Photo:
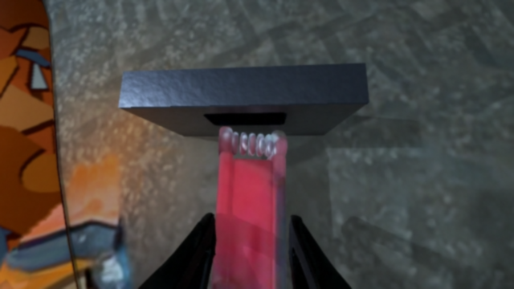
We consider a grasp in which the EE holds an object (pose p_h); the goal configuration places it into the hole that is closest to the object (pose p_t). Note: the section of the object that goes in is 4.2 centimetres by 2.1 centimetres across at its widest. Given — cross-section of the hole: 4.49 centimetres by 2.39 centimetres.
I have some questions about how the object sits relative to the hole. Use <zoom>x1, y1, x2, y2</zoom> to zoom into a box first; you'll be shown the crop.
<zoom>110, 9, 390, 289</zoom>
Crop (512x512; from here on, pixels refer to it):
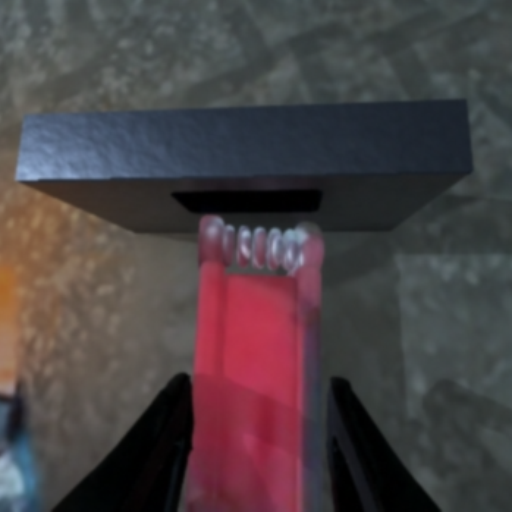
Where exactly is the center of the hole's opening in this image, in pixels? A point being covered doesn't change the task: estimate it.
x=249, y=203
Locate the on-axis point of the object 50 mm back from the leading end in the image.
x=256, y=365
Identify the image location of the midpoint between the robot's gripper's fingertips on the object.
x=259, y=389
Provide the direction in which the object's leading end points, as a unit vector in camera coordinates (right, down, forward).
[0.02, -0.98, 0.19]
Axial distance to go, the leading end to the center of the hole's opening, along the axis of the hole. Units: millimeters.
1.8 mm
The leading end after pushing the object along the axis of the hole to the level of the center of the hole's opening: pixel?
x=260, y=214
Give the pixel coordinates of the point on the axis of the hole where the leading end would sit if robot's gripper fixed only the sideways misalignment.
x=249, y=208
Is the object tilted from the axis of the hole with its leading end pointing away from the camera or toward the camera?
Away
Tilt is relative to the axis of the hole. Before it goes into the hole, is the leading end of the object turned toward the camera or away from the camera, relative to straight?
away
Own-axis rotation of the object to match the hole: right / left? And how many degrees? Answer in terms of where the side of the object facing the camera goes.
Left, 14.6 degrees
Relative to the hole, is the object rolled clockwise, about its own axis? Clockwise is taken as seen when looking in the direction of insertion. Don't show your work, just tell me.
Yes
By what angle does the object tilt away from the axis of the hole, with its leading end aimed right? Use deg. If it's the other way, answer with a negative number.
1.0
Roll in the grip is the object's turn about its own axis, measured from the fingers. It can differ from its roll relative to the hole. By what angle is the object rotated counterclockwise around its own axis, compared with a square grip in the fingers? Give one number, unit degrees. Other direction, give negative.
-10.5
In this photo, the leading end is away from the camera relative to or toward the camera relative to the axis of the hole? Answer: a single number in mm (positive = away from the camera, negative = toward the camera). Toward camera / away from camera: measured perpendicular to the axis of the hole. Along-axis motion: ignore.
14.2
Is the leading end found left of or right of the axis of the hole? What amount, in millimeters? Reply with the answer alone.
Right, 3.7 mm
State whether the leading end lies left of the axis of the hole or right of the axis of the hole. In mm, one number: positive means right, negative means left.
3.7
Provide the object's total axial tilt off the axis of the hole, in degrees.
2.1 degrees
